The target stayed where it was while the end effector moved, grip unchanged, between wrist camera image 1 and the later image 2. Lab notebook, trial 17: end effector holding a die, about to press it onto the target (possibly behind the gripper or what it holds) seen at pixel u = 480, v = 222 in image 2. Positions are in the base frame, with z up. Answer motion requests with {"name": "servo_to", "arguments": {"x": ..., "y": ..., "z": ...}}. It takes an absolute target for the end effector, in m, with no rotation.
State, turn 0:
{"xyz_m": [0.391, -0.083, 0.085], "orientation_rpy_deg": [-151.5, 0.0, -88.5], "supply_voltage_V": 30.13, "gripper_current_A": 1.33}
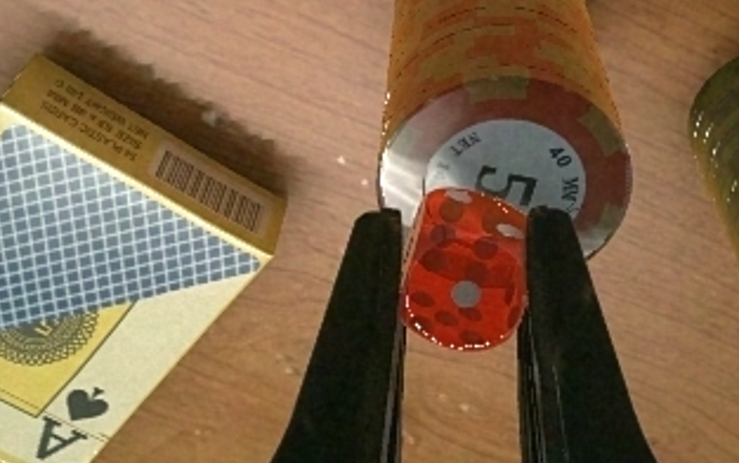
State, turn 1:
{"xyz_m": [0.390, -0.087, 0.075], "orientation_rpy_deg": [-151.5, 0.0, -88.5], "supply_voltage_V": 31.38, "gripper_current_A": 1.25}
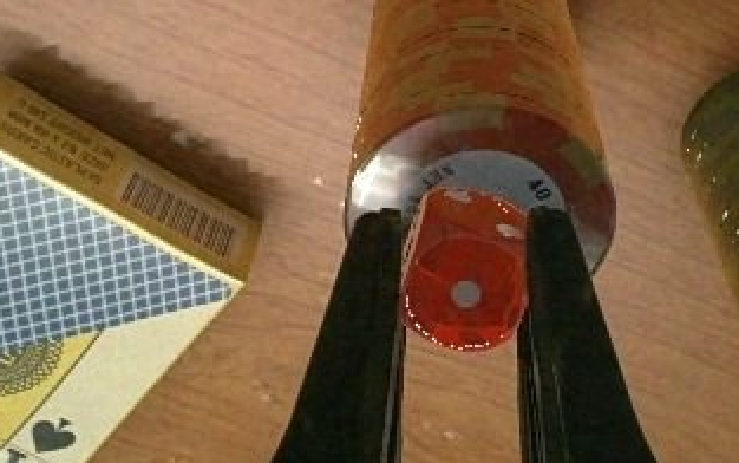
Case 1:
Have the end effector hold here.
{"name": "servo_to", "arguments": {"x": 0.390, "y": -0.087, "z": 0.075}}
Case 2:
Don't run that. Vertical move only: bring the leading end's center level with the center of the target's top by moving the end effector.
{"name": "servo_to", "arguments": {"x": 0.390, "y": -0.087, "z": 0.071}}
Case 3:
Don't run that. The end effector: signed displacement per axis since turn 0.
[-0.001, -0.004, -0.010]
